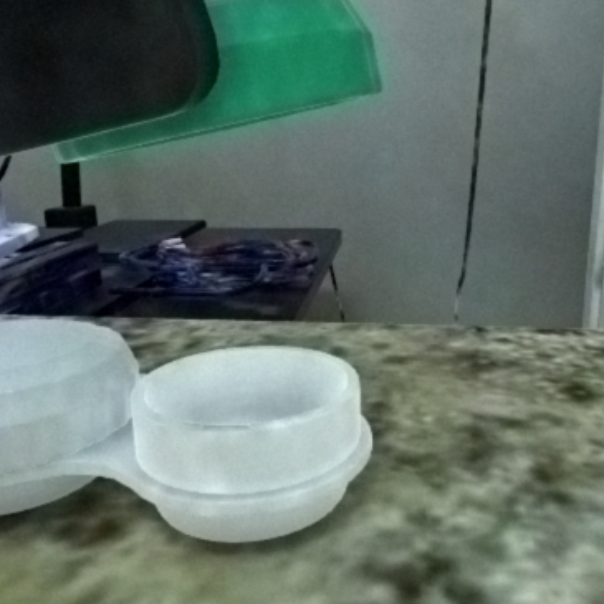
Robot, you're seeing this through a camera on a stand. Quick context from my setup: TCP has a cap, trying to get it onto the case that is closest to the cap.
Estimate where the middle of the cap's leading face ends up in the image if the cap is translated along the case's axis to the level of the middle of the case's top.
(244, 402)
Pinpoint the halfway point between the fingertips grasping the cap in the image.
(183, 116)
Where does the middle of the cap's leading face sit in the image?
(228, 127)
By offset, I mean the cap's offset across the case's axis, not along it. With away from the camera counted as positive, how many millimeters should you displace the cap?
6.5 mm
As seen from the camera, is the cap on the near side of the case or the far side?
near
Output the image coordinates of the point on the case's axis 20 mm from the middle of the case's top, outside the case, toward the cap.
(239, 216)
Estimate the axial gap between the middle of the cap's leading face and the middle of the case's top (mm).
29.8 mm
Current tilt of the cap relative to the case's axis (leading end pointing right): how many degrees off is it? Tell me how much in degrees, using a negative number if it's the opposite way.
13
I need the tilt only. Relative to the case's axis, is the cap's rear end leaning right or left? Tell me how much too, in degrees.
Left, 13°
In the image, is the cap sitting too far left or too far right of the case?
Left
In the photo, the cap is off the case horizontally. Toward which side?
The left side
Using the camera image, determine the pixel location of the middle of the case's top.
(248, 380)
